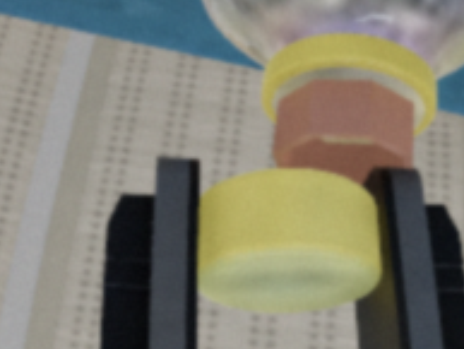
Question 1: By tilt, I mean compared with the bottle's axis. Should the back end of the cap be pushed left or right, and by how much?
Left, 7°
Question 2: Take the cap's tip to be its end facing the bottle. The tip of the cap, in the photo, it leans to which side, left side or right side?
left
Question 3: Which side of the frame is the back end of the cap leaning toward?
Right
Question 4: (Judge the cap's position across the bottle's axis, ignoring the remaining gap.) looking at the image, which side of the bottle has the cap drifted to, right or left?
left
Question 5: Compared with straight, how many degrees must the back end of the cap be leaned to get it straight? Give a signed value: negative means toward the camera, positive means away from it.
+2°
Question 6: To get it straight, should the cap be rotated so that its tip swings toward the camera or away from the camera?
Toward the camera
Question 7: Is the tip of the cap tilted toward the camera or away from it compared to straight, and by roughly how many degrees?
Away from the camera, 2°
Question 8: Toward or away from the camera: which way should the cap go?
Toward the camera
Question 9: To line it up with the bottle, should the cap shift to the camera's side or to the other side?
the camera's side
